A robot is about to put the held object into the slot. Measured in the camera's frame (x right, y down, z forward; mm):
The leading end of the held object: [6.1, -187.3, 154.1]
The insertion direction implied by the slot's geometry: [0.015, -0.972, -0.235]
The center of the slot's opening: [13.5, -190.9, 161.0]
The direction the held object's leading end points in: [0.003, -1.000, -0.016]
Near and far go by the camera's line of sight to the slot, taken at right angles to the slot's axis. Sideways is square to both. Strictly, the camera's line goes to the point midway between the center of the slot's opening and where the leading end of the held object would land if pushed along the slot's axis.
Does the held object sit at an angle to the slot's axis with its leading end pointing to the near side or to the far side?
far side
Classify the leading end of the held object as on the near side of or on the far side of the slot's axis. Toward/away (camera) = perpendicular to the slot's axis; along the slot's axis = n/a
near side
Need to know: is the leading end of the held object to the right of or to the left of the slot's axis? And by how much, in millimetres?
7 mm left
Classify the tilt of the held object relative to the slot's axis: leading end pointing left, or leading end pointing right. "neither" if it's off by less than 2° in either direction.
neither
